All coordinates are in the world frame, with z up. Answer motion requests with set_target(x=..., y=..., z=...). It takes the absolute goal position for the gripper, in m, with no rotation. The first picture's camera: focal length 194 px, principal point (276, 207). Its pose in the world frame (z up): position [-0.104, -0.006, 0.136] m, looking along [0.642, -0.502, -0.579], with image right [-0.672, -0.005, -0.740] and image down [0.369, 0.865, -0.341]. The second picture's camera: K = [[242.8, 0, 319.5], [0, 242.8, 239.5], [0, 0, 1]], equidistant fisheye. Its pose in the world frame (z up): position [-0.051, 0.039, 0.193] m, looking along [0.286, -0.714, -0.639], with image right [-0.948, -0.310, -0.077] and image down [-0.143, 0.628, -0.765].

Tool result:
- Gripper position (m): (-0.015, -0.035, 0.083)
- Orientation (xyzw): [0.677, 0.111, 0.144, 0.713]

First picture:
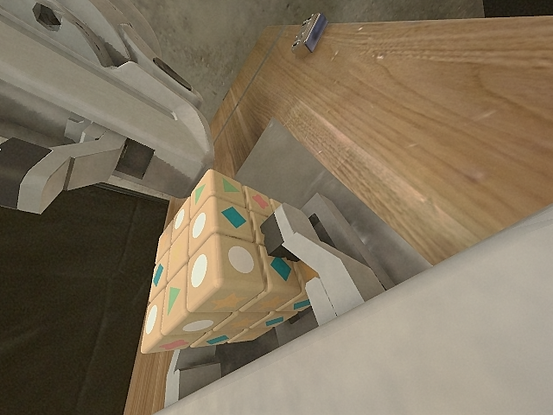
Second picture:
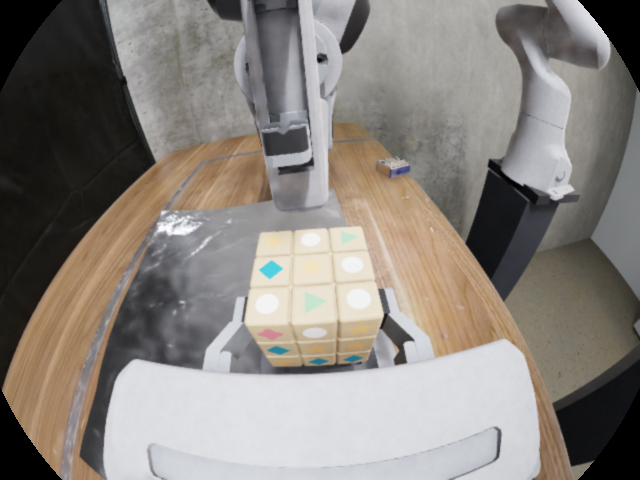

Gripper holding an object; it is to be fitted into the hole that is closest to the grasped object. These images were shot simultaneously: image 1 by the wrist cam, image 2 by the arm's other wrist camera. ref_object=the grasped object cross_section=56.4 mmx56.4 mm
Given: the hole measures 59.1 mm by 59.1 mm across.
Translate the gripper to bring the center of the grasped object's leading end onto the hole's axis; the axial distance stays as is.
set_target(x=-0.009, y=-0.045, z=0.083)

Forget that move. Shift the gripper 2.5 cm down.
set_target(x=-0.015, y=-0.035, z=0.058)
